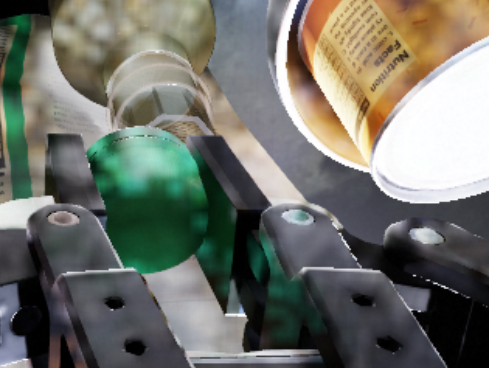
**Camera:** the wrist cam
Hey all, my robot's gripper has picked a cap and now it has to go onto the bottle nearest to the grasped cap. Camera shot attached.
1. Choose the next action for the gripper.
Tilt the cap's tail end 5 deg toward the viewer, pivoting on its leading end. Shift the cap 9.2 mm to the right and 3.6 mm away from the viewer. Then slide it straight on.

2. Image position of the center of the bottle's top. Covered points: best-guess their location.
(172, 153)

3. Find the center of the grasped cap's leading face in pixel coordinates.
(134, 174)

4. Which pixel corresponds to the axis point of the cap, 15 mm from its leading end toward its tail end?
(146, 221)

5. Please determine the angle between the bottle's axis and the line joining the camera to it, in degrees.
33 deg

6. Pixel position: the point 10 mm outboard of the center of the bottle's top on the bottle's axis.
(180, 178)

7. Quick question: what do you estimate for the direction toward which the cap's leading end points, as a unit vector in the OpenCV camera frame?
[-0.06, -0.56, 0.83]

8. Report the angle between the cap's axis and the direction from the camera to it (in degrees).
39 deg

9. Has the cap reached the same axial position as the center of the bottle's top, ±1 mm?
No

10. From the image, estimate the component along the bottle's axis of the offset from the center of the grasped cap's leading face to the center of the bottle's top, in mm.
9.5 mm

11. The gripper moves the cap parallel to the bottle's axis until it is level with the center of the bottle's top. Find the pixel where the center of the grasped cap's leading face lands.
(128, 151)

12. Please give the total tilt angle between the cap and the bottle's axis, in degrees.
5 deg
